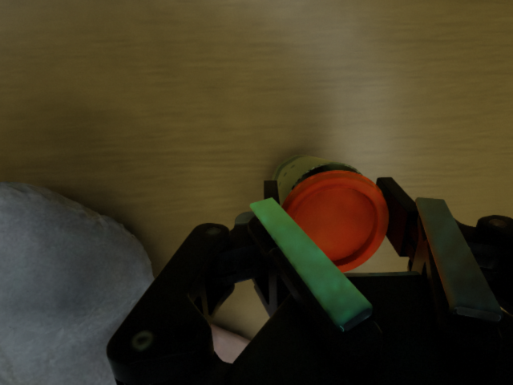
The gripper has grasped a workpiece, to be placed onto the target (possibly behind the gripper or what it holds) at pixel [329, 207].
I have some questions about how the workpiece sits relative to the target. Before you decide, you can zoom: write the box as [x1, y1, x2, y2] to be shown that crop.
[210, 100, 420, 310]
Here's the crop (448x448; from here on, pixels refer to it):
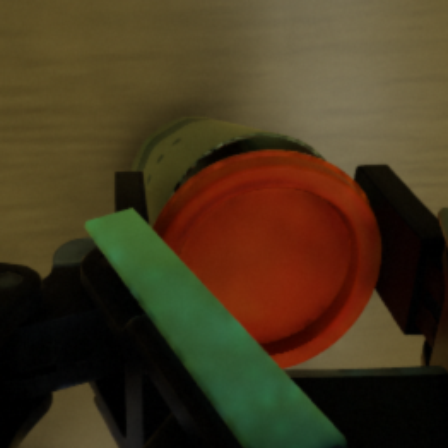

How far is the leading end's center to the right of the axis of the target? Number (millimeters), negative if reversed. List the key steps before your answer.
Leading end at [260, 260], target at [254, 229]
Gap along the axis ≈ 9.0 mm
Pushed straight on, it lands at [247, 247]
Its miss has a component of 5.8 px to the left
Scale that way ≈ 4.12 px/mm
Offset = 5.8 / 4.12 = 1.4 mm
Final answer: -1.4

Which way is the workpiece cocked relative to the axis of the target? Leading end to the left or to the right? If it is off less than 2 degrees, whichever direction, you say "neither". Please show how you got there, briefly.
Leading end at [260, 260]
10 mm back along its center line: [271, 282]
If it were straight, that would be at [275, 276]
The difference has a component of 4.3 px to the left
At about 4.6 px/mm, that's 4.3 / 4.6 = 0.9 mm
Its tail end leans asin(0.9 / 10) = 5° that way, so its leading end points to the right
Final answer: right

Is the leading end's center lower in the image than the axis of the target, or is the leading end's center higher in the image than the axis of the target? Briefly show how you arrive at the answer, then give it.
Leading end at [260, 260], target at [254, 229]
Gap along the axis ≈ 9.0 mm
Pushed straight on, it lands at [247, 247]
Its miss has a component of 18.0 px toward the bottom of the picture
Scale that way ≈ 4.07 px/mm
Offset = 18.0 / 4.07 = 4.4 mm
Final answer: lower

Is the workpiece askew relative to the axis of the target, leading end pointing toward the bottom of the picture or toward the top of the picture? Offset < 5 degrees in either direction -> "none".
up
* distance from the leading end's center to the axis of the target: 4.6 mm
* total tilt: 9 degrees
